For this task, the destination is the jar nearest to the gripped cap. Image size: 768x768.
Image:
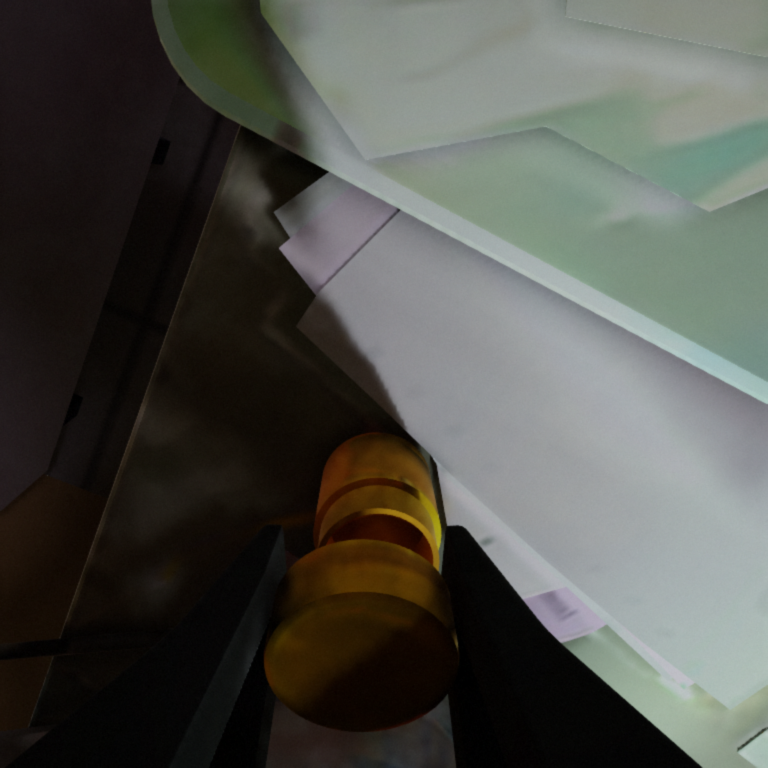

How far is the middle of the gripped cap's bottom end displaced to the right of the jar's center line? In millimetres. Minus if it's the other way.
-2.6
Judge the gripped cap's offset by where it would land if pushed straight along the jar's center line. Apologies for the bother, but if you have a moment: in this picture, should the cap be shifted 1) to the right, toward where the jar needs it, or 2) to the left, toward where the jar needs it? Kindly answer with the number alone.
1
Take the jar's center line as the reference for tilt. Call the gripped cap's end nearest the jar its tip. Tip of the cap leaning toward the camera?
Yes
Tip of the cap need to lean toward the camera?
No
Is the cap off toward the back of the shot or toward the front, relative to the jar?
Toward the front
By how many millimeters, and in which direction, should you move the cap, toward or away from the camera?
6.4 mm away from the camera
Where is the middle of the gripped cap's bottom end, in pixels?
(362,610)
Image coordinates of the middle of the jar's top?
(377,563)
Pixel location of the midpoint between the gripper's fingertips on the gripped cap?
(364,551)
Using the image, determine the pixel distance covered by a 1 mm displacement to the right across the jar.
5.0
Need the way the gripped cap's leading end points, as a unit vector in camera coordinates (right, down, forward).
[-0.01, -0.42, 0.91]
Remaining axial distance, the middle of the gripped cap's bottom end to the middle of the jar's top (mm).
22.7 mm
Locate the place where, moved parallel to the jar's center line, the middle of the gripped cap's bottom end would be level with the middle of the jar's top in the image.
(364,535)
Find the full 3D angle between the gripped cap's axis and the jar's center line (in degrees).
6.9°
